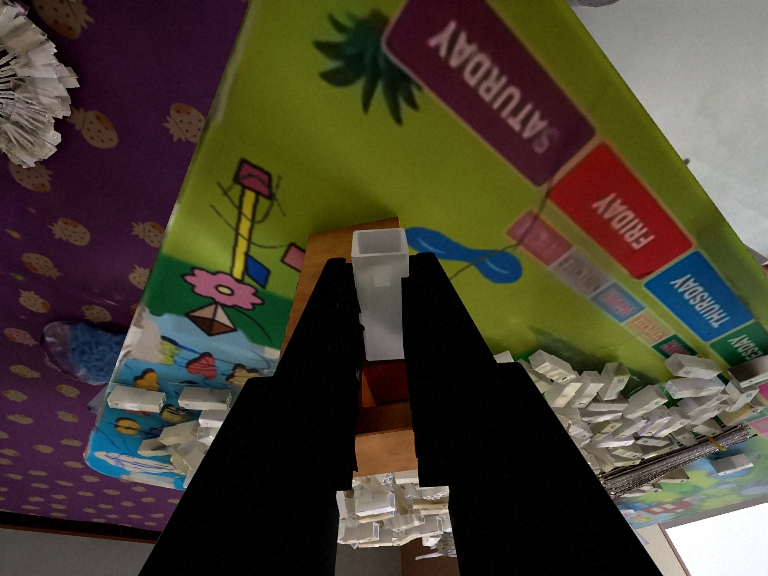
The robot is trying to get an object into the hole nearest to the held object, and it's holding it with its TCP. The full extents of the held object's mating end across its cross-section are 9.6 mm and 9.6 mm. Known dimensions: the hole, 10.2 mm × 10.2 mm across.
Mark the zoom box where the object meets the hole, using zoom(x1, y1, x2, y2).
zoom(250, 170, 530, 450)
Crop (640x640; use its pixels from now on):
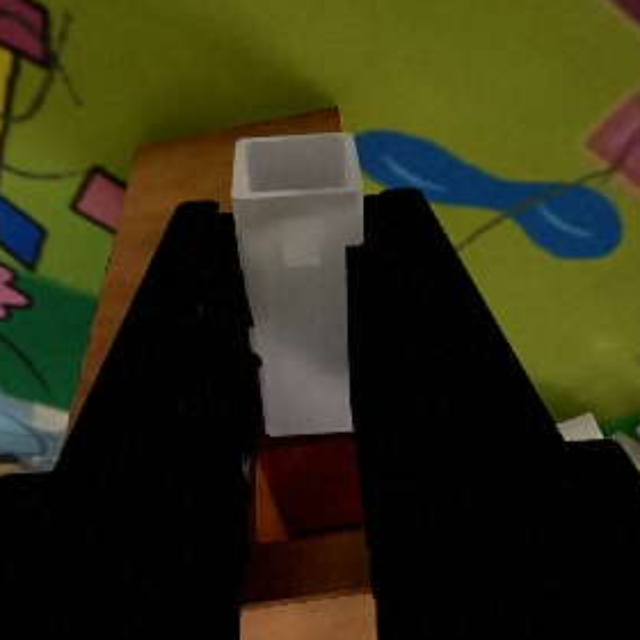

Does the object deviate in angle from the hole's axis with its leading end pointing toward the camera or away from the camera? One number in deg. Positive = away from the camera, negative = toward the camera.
-2

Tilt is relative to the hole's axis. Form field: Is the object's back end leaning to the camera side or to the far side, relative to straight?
The back end leans 2° to the far side.

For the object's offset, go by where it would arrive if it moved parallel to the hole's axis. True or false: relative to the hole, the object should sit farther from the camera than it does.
False

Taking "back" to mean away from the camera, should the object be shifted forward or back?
forward

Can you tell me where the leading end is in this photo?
(311, 399)

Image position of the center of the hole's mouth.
(307, 487)

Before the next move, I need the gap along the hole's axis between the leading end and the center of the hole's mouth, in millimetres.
6 mm

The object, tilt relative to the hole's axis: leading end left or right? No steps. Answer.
left

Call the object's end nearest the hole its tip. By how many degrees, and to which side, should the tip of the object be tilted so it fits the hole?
9° to the right

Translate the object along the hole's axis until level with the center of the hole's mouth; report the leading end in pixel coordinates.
(322, 437)

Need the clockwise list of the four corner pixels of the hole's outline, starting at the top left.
(256, 452), (354, 437), (364, 527), (255, 543)

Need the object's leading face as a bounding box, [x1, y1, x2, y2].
[266, 364, 360, 436]

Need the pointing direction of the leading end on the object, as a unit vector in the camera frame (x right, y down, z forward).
[0.05, 0.80, 0.60]

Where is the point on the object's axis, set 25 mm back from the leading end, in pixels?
(296, 174)

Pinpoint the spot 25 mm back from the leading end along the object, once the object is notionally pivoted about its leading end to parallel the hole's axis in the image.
(249, 190)

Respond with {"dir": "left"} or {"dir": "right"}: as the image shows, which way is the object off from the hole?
{"dir": "right"}
